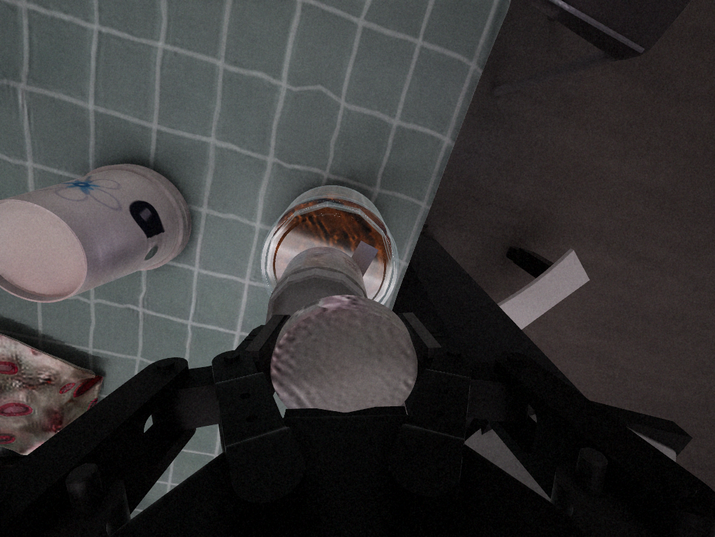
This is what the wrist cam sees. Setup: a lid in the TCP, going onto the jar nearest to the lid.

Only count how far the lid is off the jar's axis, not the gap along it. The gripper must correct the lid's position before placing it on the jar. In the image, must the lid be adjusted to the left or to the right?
To the left
